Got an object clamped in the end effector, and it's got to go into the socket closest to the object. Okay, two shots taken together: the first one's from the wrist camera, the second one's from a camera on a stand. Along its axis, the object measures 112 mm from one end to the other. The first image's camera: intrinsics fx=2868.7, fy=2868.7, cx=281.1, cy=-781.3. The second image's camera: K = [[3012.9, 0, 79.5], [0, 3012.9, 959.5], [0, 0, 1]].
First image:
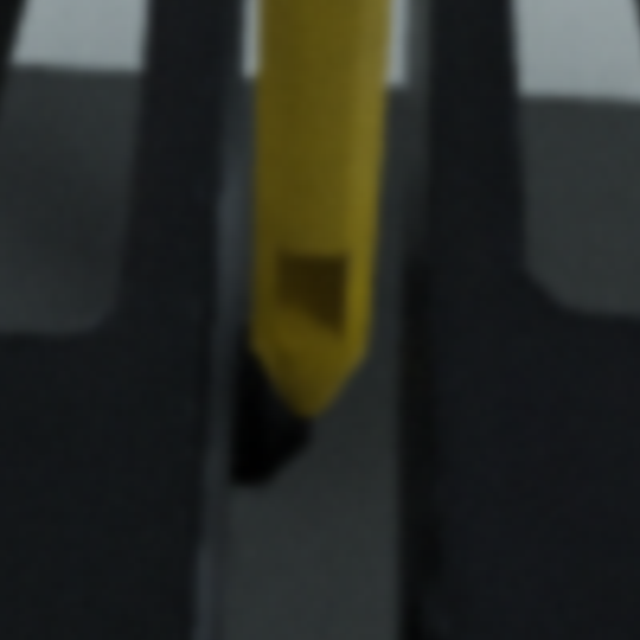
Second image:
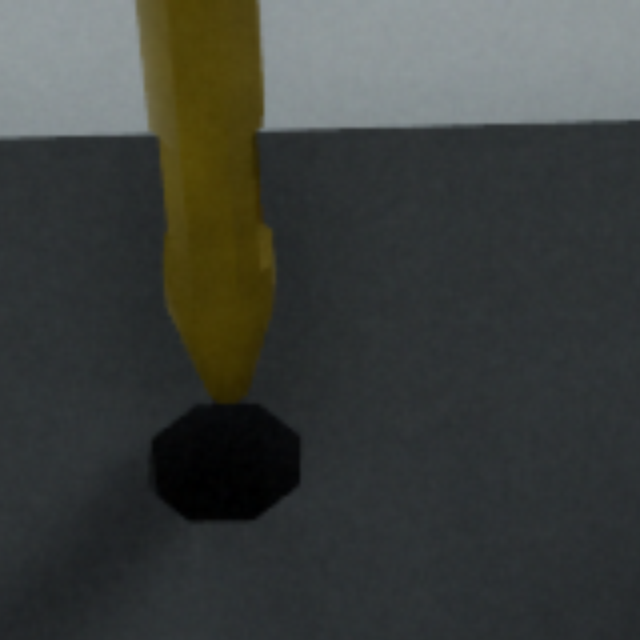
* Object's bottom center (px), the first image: (306, 397)
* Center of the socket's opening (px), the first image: (233, 403)
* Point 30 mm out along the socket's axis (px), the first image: (244, 168)
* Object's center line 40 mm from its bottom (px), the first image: (321, 72)
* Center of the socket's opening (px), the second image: (224, 462)
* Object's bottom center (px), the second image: (228, 390)
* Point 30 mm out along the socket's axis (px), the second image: (193, 136)
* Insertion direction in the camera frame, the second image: [0.10, 0.51, 0.85]
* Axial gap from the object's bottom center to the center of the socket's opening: 1.9 mm
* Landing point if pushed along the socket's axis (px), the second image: (230, 409)
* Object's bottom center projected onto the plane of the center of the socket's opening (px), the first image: (305, 410)

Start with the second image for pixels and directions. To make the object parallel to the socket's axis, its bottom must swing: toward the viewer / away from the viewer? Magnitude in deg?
Toward, 1°

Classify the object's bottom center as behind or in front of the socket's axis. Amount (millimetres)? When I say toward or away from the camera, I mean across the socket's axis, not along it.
Behind, 4.6 mm
